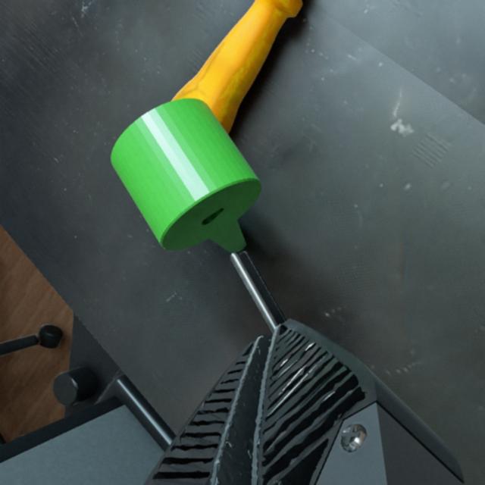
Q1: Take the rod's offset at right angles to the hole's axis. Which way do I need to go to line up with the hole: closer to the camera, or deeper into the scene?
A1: Deeper into the scene.

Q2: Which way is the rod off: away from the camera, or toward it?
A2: toward

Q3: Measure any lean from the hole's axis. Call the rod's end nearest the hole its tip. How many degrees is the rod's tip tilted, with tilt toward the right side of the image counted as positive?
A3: 3.2°

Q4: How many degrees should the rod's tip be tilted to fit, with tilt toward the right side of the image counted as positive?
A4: -3.2°
